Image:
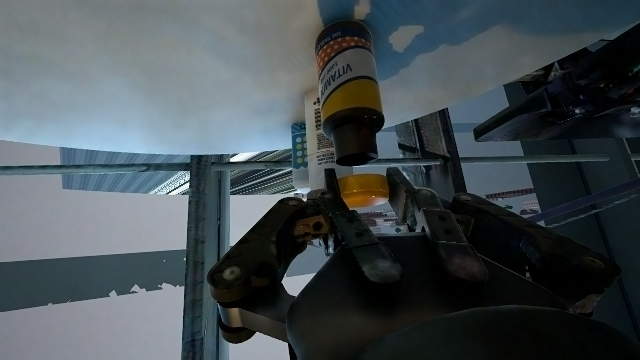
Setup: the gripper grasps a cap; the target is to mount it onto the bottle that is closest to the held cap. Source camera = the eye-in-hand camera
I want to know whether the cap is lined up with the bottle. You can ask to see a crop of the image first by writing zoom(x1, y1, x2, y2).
zoom(310, 130, 410, 230)
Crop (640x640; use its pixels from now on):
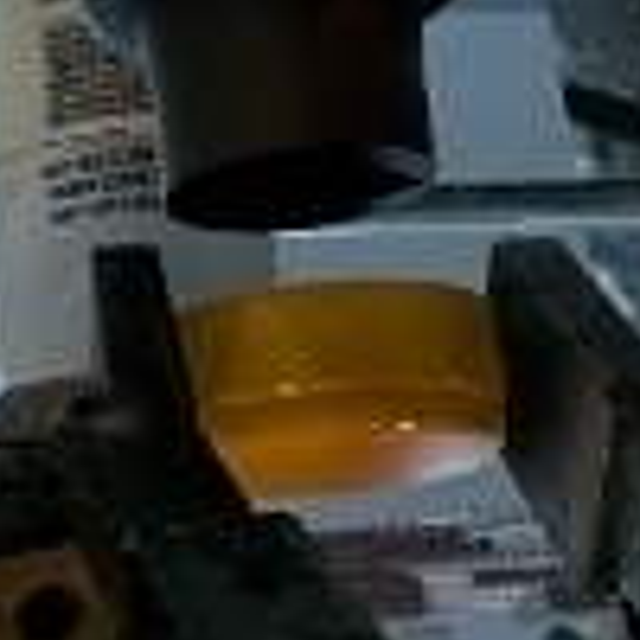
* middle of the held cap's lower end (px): [311, 334]
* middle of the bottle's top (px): [299, 193]
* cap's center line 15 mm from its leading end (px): [326, 466]
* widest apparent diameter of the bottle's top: 279 px
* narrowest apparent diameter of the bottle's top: 82 px
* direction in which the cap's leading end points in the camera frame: [-0.06, -0.96, 0.28]
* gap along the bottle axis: 17 mm
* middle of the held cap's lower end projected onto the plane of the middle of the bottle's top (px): [295, 187]

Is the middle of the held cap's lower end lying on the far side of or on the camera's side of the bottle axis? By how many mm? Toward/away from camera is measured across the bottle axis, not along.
Unclear from this view: probably between 9 mm to the camera's side and 2 mm to the far side. A closer look or another angle would help.

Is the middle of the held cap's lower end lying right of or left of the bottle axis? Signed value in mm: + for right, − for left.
0

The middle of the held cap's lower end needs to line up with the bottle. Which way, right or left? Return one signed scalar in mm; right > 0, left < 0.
0

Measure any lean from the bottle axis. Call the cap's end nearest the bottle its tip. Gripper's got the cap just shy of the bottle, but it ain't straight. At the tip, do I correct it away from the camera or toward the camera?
Toward

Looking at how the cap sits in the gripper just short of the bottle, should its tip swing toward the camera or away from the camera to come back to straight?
Its tip should swing 2° toward the camera.
